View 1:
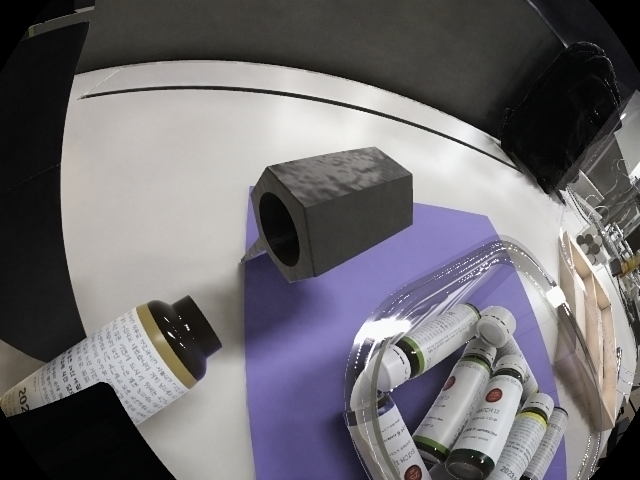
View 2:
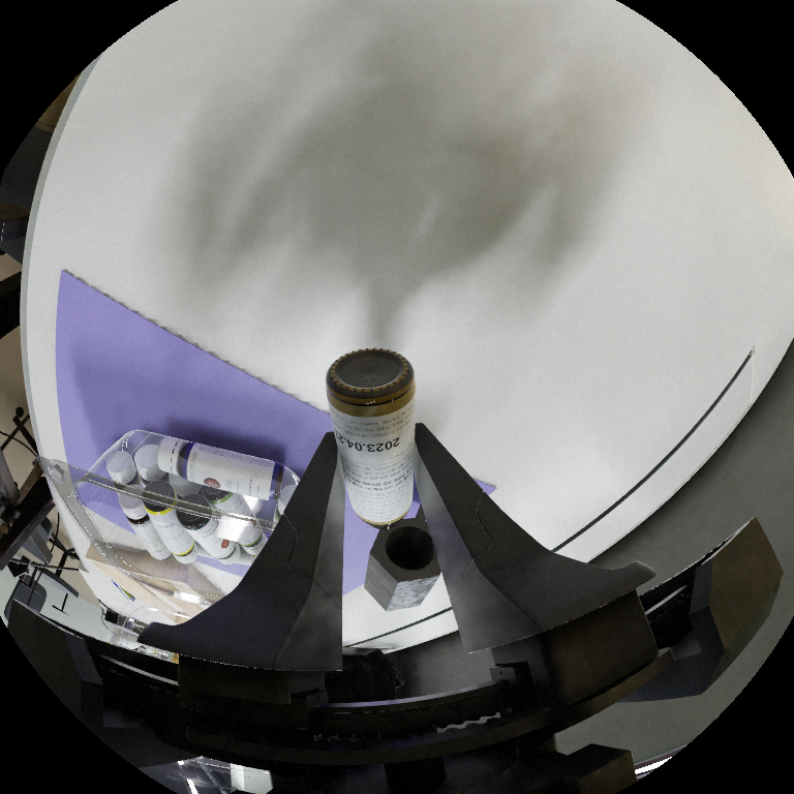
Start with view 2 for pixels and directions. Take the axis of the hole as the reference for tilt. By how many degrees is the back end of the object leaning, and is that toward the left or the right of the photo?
8°, toward the left.
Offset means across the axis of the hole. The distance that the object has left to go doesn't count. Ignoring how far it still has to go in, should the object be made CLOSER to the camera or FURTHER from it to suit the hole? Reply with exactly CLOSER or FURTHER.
FURTHER
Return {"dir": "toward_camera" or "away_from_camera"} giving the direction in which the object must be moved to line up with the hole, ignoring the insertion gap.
{"dir": "away_from_camera"}
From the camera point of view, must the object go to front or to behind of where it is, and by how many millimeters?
To behind, 6 mm
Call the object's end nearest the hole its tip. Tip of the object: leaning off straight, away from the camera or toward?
Away
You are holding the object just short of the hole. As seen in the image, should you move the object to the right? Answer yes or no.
Yes
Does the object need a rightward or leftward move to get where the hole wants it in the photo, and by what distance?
Rightward, 16 mm
